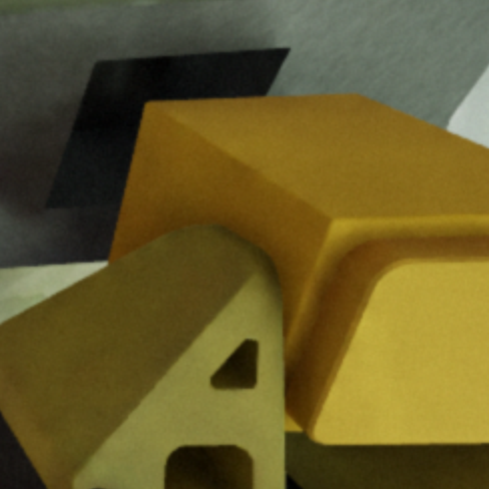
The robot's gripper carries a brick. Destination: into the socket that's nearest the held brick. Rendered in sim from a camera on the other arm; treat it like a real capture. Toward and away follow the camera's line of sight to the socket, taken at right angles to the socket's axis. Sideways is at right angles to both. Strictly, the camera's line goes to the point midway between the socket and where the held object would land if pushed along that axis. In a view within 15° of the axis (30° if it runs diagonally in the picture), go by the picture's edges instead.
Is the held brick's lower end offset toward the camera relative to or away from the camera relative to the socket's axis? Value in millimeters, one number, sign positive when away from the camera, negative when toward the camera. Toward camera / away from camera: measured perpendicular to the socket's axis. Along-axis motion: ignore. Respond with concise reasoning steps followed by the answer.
Leading end at (223, 187), socket at (158, 134)
Gap along the axis ≈ 13.3 mm
Pushed straight in, it lands at (177, 141)
Its miss has a component of 16.2 px away from the camera
Scale that way ≈ 3.91 px/mm
Offset = 16.2 / 3.91 = 4.1 mm
Answer: 4.1
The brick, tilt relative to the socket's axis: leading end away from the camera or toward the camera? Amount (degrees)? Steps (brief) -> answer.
If it were straight, the brick would be seen about 53° from end-on
It's seen about 42° from end-on
Its back end leans 53 - 42 = 11° toward the camera, so its leading end points away from the camera
Answer: away, 11 degrees
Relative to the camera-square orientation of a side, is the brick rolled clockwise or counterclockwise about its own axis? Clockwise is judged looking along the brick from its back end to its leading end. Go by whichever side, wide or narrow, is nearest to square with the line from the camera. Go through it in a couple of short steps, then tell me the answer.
Across its leading end, its midline runs from (198, 268) to (250, 96)
Square to the camera, that would run from (148, 255) to (306, 112)
So it's rolled about 36° counterclockwise
Answer: counterclockwise
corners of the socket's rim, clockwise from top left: (95, 61), (291, 47), (212, 197), (44, 209)
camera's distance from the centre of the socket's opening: 15.6 cm
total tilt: 13 degrees
